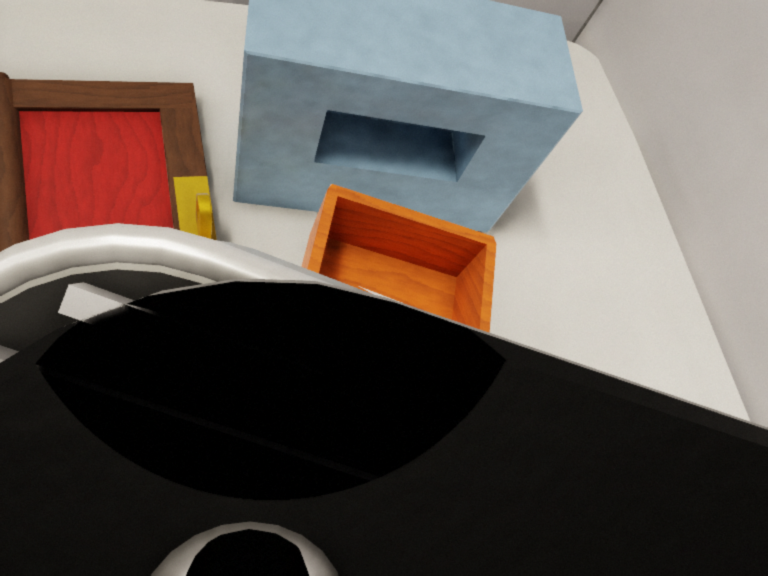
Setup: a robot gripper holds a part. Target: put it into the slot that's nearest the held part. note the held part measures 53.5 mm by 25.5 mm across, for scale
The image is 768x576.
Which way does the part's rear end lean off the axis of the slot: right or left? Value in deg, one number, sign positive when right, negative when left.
-10

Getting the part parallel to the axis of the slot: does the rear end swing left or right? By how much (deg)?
right, 10 deg

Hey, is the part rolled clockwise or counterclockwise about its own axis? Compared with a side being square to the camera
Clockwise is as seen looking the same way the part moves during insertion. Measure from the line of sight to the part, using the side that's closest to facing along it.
clockwise

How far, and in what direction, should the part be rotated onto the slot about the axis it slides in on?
3 degrees counterclockwise

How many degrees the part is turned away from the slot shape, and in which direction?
3° clockwise

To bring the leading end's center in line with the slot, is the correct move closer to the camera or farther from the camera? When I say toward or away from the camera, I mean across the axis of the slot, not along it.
farther

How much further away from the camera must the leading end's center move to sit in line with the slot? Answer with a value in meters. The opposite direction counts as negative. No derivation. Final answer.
0.006

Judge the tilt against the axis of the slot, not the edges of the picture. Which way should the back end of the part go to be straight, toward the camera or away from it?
Away from the camera, by 3°.
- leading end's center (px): [402, 230]
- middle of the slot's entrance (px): [397, 149]
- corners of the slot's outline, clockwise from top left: [326, 110], [485, 135], [457, 182], [313, 162]
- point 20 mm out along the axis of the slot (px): [400, 196]
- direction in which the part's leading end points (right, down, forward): [0.15, -0.86, 0.48]
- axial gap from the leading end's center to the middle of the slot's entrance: 0.037 m
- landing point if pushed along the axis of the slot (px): [397, 137]
